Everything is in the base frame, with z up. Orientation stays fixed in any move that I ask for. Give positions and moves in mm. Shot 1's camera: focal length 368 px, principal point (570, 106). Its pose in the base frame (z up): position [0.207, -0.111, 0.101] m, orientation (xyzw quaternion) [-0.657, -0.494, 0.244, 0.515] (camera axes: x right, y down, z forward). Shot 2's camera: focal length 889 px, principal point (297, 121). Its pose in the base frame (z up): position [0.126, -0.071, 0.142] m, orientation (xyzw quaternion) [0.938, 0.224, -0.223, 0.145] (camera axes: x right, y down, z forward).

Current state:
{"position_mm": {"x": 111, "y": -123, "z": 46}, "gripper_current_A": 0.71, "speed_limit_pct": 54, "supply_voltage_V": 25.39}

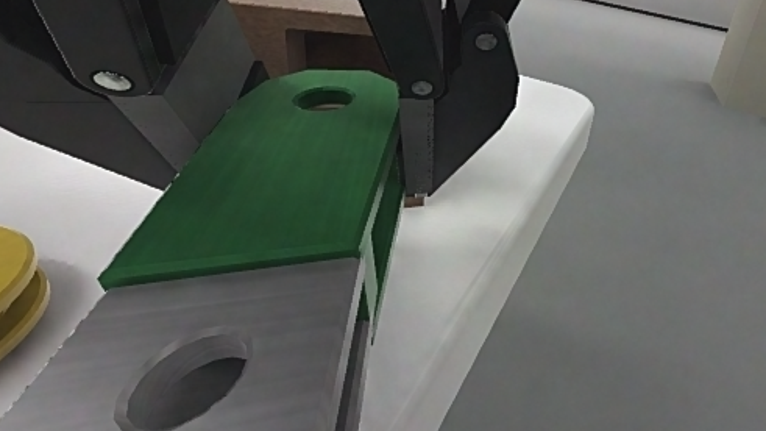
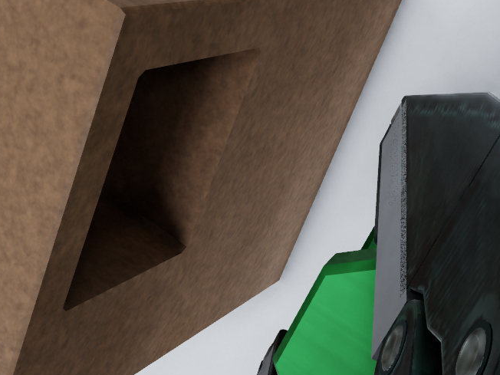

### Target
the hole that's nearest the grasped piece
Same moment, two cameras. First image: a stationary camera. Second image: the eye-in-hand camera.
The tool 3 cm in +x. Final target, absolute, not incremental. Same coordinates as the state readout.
{"x": 141, "y": -123, "z": 46}
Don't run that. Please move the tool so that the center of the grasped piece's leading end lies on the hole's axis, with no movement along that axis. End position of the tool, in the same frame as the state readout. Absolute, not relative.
{"x": 111, "y": -124, "z": 49}
